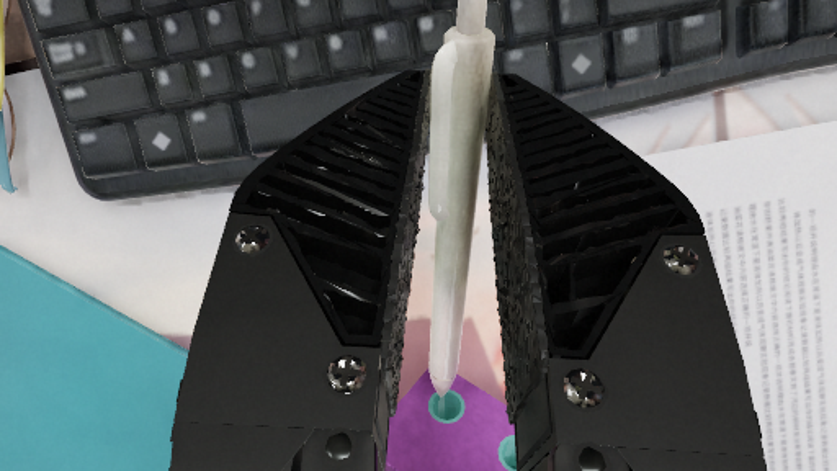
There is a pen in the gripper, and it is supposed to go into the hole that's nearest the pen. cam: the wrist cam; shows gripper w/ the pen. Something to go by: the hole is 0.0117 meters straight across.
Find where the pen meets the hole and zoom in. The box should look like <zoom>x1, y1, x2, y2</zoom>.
<zoom>380, 290, 550, 460</zoom>
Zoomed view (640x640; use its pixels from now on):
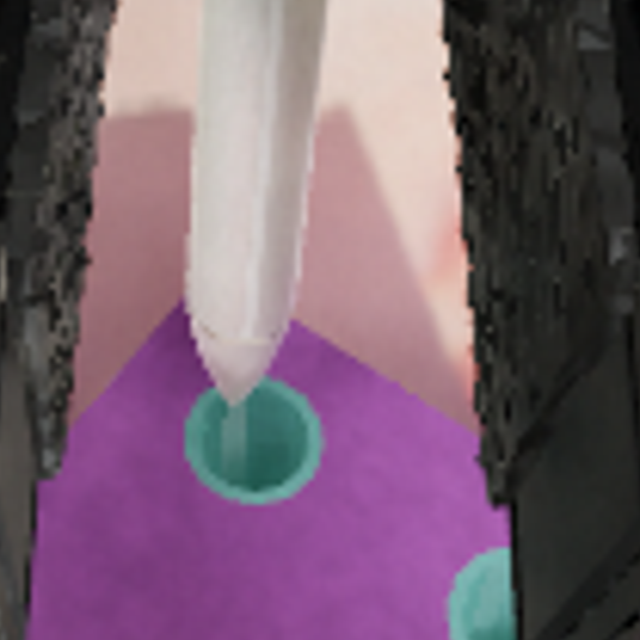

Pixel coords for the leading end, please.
[233, 398]

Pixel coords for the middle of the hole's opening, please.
[253, 438]

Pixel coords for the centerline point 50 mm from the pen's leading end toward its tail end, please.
[257, 69]

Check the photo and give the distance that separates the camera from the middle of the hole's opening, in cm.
20.4 cm

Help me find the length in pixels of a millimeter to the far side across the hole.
8.9

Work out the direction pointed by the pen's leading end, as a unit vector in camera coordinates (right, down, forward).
[-0.01, 0.75, 0.66]

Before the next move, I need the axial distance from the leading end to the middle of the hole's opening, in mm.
8.4 mm

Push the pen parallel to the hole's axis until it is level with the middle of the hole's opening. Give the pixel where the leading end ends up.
[230, 441]

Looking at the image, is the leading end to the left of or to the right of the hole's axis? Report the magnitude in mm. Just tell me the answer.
left, 2.3 mm

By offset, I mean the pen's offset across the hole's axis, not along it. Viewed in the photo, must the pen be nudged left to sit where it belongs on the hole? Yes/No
No
